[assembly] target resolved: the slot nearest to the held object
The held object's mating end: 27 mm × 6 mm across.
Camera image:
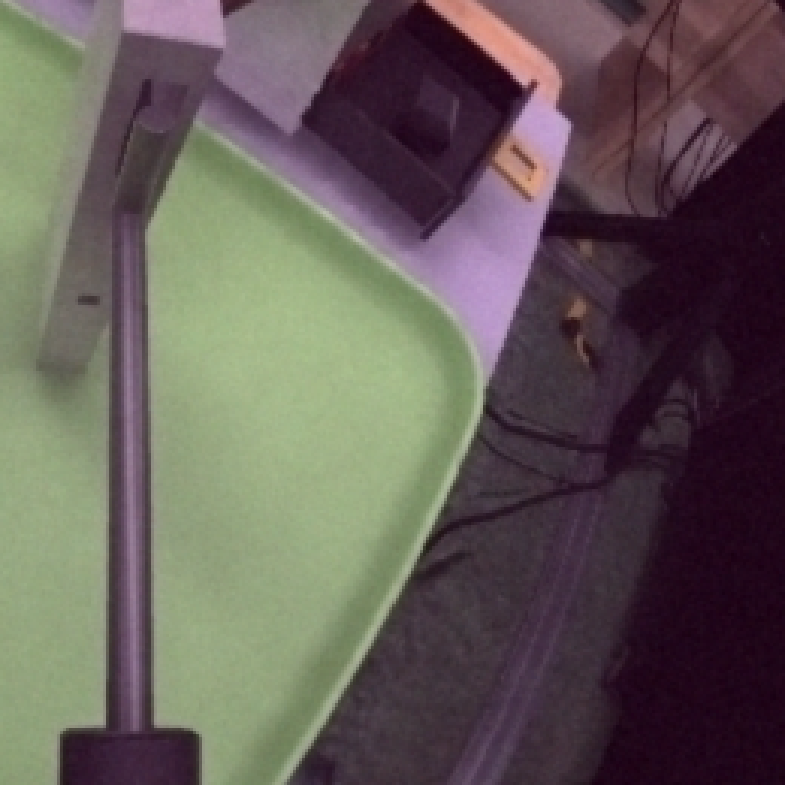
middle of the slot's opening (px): (147, 135)
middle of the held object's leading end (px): (138, 161)
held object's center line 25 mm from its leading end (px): (141, 281)
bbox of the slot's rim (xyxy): [115, 79, 187, 182]
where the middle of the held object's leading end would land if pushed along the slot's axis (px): (138, 135)
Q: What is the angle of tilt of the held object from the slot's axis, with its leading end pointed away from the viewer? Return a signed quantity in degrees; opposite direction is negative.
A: 4.6
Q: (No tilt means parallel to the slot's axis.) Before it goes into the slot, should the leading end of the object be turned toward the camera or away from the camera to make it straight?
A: toward
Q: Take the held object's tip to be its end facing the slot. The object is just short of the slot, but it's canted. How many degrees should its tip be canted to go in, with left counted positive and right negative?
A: -1.5°
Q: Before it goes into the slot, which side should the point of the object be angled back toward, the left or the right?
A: It should be angled back toward the right.
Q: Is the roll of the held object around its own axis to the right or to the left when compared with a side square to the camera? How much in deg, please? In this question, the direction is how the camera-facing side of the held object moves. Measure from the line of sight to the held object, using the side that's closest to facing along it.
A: 12.5 degrees right
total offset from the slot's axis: 0.2 cm
